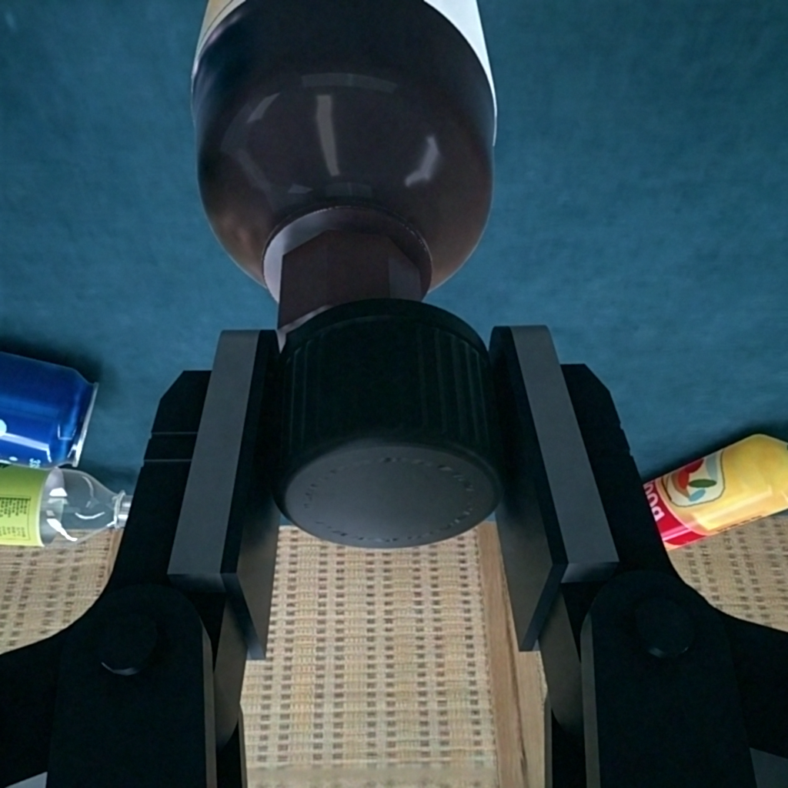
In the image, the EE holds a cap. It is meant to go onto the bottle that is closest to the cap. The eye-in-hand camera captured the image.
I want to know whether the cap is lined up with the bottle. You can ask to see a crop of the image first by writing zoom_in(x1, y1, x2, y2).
zoom_in(140, 100, 600, 560)
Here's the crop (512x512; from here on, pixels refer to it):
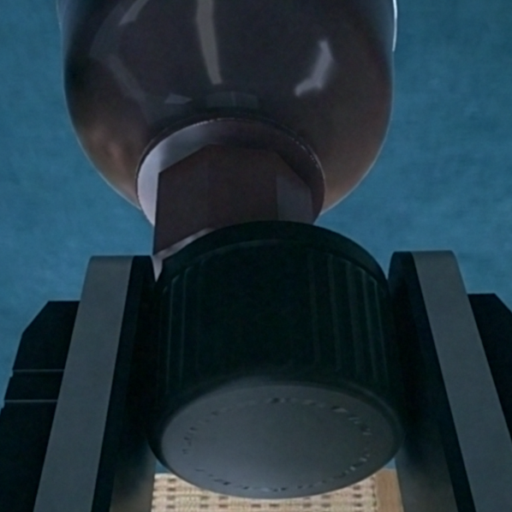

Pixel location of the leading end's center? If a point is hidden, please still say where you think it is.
[272, 307]

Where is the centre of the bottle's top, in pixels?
[232, 284]

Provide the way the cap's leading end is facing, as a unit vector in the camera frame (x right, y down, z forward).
[-0.04, -0.80, 0.59]

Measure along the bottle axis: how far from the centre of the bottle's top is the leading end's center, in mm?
12.0 mm

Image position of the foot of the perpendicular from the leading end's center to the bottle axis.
[231, 354]

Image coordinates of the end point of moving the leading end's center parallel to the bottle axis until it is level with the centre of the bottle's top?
[270, 233]

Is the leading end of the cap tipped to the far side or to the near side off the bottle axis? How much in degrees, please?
far side, 3°

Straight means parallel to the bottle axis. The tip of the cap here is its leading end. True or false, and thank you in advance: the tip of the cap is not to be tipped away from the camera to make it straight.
True

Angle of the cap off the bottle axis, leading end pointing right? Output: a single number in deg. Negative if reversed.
-1

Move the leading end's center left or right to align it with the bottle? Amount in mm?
left, 5.4 mm

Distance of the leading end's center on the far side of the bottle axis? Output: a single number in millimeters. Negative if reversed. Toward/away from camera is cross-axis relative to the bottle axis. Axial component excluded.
-11.3

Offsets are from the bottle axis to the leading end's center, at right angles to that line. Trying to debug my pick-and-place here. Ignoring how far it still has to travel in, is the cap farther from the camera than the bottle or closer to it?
Closer
